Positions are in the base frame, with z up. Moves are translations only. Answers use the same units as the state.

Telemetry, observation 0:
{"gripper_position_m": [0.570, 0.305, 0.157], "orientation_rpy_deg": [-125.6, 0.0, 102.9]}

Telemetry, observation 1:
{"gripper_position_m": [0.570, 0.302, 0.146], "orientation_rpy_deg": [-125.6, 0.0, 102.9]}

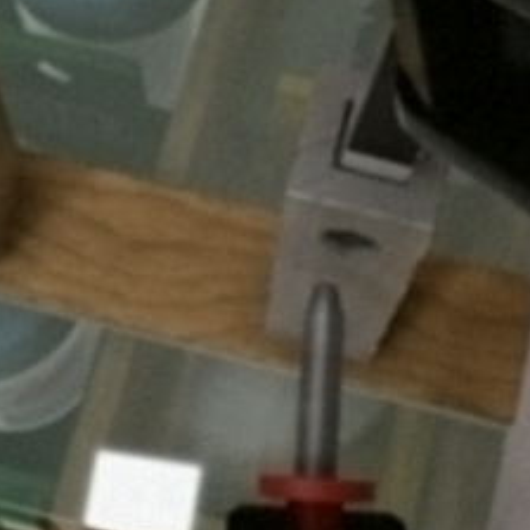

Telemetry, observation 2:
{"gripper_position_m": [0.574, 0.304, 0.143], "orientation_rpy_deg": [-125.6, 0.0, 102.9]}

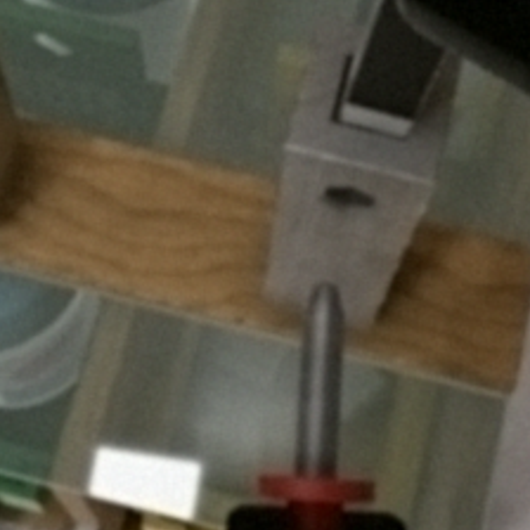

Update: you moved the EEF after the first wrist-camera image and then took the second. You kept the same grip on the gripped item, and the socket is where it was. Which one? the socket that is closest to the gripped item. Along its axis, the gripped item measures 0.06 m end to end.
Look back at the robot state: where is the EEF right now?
[0.574, 0.304, 0.143]
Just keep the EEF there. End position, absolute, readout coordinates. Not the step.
[0.574, 0.304, 0.143]
